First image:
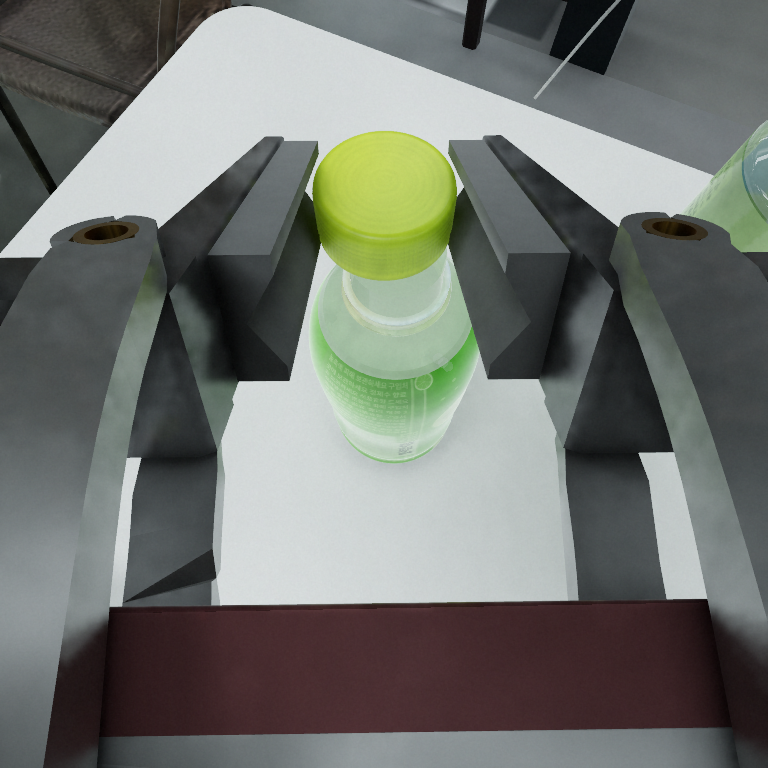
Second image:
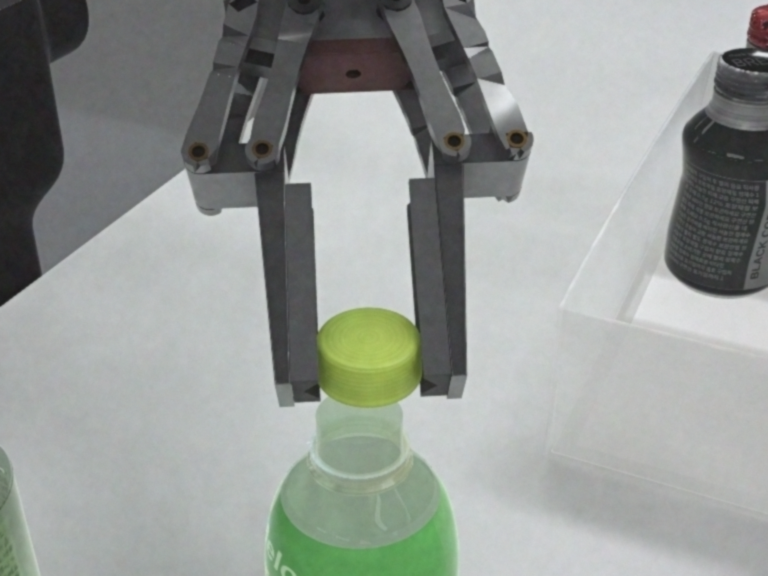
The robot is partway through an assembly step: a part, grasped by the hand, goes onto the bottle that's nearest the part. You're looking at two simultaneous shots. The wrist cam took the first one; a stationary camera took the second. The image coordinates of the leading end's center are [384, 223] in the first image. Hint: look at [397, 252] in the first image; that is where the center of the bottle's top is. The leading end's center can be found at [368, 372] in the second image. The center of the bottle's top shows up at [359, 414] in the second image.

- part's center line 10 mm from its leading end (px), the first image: [384, 191]
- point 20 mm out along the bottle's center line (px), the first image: [398, 200]
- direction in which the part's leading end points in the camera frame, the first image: [0.00, 0.36, 0.93]
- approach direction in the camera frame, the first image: [0.01, 0.31, 0.95]
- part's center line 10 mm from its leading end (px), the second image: [368, 345]
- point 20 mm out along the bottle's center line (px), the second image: [358, 359]
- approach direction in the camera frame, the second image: [0.00, 0.84, 0.54]
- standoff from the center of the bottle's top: 14 mm
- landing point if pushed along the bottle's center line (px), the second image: [369, 410]
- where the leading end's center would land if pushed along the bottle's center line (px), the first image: [385, 258]
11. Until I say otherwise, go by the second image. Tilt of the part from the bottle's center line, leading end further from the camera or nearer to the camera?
further
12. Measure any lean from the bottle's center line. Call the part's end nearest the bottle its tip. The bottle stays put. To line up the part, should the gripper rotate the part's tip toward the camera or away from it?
Rotate the tip 3° toward the camera.
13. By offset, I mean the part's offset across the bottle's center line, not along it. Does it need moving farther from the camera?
No.
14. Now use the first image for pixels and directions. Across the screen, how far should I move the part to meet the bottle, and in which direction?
3 mm to the right
